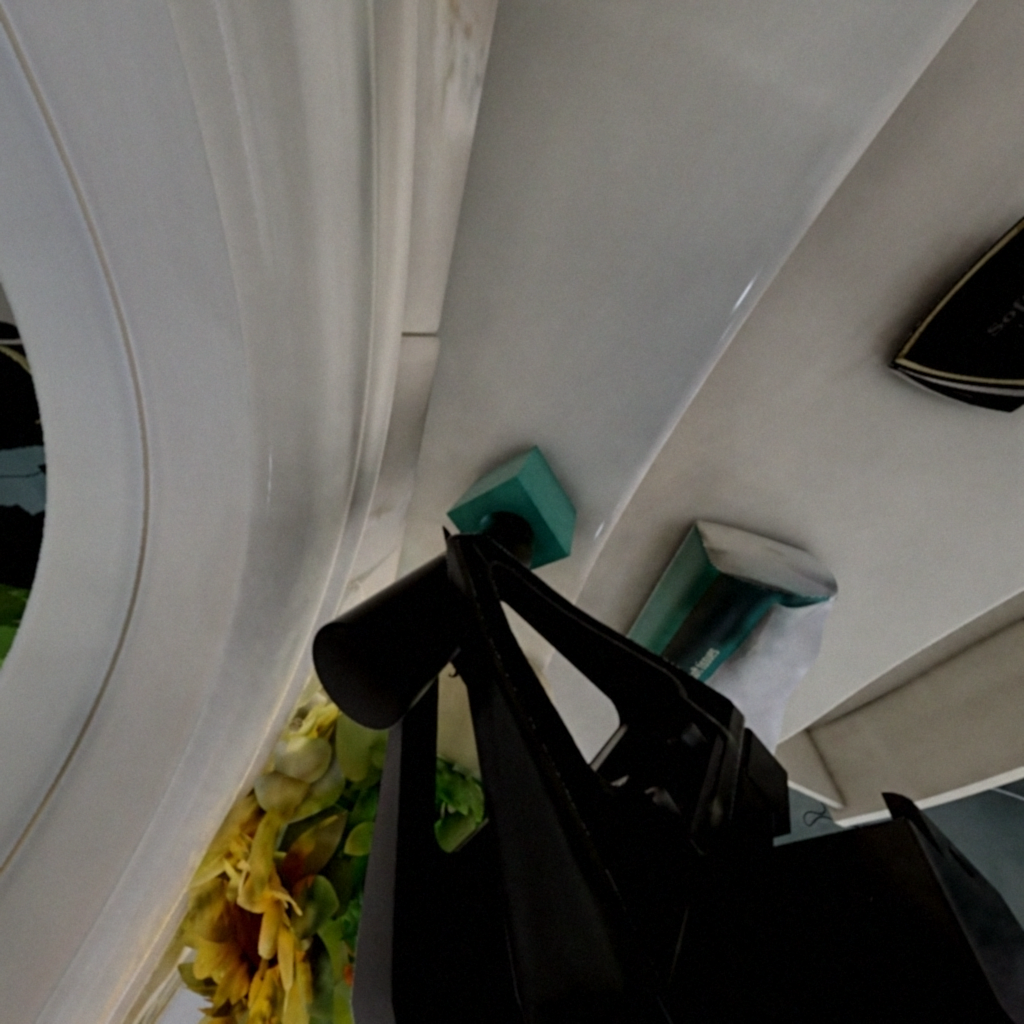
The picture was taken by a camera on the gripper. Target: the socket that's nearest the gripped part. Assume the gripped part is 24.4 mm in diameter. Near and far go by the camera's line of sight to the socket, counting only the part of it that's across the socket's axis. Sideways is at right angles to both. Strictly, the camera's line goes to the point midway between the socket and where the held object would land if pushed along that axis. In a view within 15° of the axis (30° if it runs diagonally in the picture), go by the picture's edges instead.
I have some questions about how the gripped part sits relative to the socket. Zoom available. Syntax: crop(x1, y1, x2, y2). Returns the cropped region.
crop(260, 400, 710, 850)
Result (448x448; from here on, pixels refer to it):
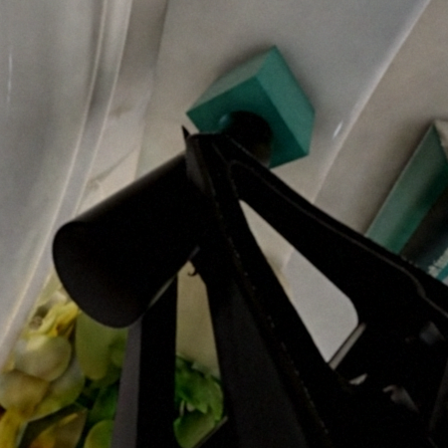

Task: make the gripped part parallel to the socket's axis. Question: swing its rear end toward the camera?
No

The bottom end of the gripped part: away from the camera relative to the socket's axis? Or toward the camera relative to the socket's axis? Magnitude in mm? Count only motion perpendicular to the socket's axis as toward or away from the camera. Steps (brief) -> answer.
Leading end at x=244, y=148, socket at x=244, y=136
Gap along the axis ≈ 5.9 mm
Pushed straight in, it lands at x=247, y=140
Its miss has a component of 2.1 px away from the camera
Scale that way ≈ 1.89 px/mm
Offset = 2.1 / 1.89 = 1.1 mm
Answer: Away, 1.1 mm

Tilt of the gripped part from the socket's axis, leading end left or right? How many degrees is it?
Right, 13°
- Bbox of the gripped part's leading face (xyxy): [217, 119, 272, 175]
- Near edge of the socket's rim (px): x=255, y=114
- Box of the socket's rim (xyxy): [216, 110, 274, 160]
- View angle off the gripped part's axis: 32°
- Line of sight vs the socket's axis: 37°
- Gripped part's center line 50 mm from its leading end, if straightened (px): x=195, y=252
